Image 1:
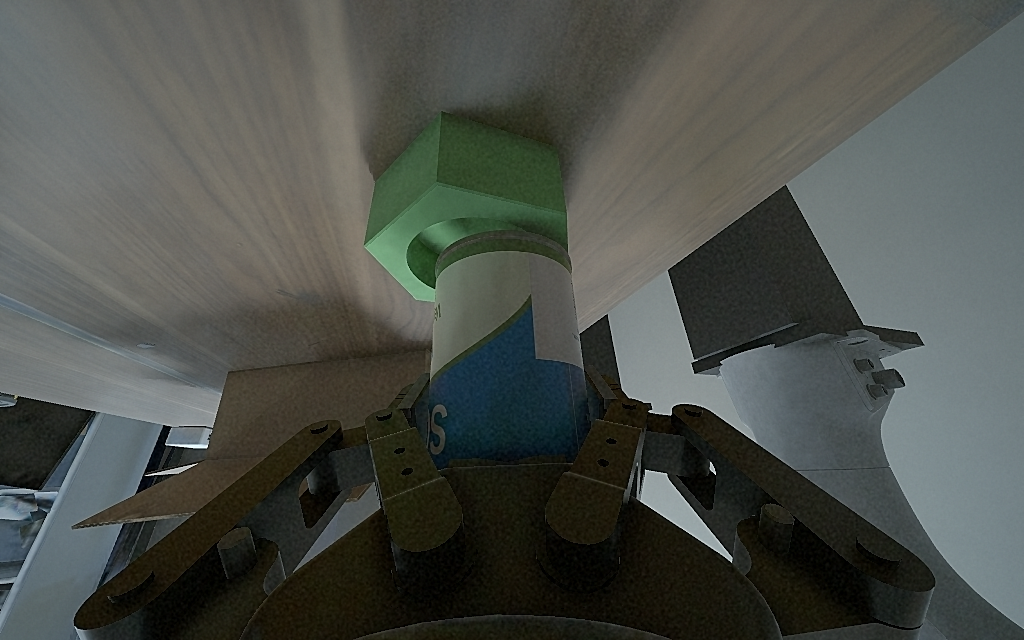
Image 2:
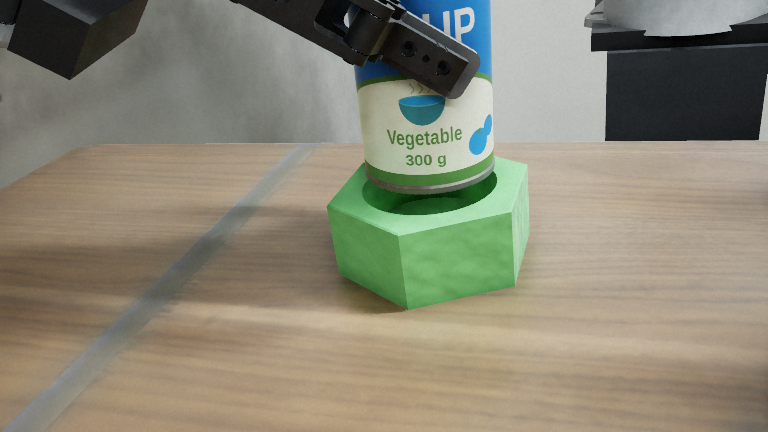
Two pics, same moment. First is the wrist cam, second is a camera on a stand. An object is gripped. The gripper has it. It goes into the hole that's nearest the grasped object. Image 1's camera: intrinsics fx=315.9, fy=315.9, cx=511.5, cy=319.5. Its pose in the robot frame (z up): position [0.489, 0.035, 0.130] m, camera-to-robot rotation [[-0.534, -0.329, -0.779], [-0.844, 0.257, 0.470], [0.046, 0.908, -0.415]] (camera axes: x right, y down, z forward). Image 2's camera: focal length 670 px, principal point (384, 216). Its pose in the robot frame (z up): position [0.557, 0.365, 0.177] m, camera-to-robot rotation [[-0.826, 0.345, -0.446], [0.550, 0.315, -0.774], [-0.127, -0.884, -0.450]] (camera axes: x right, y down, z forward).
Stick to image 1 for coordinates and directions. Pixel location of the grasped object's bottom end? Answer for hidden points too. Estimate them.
(503, 272)
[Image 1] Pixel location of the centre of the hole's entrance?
(477, 265)
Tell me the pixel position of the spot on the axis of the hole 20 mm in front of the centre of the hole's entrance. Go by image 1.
(477, 301)
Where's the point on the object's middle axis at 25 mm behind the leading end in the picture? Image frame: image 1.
(505, 319)
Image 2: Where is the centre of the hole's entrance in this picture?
(428, 183)
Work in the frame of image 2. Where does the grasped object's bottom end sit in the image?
(429, 166)
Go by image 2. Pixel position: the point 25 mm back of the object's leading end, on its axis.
(426, 119)
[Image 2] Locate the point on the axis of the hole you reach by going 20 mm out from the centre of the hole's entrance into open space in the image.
(424, 146)
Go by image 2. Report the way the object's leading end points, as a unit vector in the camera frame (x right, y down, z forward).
[0.09, 0.89, 0.46]
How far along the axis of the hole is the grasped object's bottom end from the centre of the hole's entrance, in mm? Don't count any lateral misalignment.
3.7 mm
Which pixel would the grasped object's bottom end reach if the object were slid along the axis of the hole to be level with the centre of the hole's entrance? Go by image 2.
(430, 172)
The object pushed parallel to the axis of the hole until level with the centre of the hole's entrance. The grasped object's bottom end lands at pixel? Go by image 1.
(503, 266)
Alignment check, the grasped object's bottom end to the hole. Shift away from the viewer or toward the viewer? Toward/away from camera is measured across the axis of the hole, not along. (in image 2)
Toward
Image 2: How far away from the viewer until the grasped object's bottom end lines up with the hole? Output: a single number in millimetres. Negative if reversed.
-13.1
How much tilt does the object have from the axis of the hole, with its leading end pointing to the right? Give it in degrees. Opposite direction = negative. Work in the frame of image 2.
-1.9
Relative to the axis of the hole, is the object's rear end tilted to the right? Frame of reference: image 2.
Yes
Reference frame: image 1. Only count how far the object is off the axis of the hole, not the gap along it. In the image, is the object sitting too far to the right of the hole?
Yes
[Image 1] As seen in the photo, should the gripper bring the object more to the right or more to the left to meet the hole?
It should bring it more to the left.
